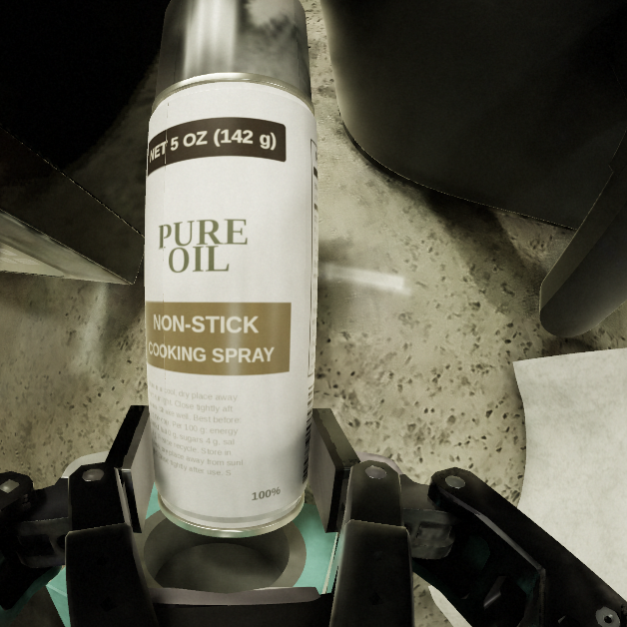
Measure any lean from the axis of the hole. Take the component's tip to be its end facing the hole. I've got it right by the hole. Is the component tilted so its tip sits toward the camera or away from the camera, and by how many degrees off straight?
Tip toward the camera, 6°
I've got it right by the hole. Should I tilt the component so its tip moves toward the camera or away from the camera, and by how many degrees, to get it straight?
Tip away from the camera, 6°
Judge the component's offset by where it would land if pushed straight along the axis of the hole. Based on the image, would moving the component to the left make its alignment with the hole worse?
No
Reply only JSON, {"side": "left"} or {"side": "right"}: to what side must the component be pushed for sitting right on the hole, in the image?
{"side": "left"}
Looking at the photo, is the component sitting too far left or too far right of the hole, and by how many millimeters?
Too far right, 5.9 mm
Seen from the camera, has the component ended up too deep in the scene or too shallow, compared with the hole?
Too deep
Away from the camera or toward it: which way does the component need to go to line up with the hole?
toward
